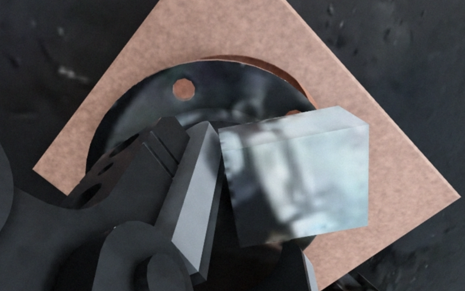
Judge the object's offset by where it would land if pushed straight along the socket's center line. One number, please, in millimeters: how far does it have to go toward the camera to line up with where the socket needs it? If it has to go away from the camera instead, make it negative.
-3 mm
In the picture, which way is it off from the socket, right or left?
left
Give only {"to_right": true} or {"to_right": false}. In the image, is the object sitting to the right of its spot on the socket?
{"to_right": false}
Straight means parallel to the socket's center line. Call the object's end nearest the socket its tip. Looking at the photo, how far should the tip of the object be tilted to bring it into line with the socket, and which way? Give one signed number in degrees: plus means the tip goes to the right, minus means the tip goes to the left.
6°
